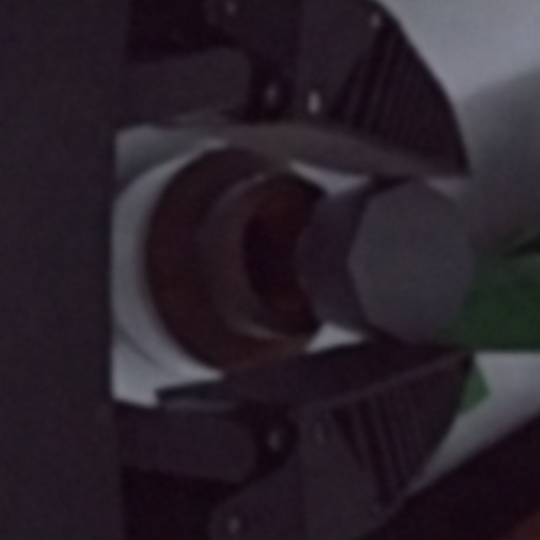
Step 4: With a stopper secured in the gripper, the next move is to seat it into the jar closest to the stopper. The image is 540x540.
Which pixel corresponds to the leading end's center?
(331,260)

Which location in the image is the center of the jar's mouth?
(291,254)

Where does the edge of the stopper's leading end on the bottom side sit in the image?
(336,307)

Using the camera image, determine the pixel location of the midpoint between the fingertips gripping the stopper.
(416,260)

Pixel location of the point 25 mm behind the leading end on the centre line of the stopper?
(402,260)

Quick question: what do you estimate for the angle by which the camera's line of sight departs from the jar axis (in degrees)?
32°

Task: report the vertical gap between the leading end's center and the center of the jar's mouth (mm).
3 mm

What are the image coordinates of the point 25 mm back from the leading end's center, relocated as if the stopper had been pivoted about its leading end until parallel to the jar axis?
(403,251)

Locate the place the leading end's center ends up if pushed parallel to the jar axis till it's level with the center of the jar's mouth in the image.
(324,261)

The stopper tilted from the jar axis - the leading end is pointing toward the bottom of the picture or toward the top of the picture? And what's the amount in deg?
Up, 4°

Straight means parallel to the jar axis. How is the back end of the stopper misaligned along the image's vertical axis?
Tilted down

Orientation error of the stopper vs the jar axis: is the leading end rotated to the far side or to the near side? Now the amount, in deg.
Far side, 1°

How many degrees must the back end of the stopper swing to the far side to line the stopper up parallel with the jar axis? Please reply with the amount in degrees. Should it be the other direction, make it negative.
1

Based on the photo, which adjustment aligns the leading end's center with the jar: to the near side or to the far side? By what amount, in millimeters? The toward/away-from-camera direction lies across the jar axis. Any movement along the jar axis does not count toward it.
Near side, 8 mm

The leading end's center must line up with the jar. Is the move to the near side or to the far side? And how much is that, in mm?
Near side, 8 mm

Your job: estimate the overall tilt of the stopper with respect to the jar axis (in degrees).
4°
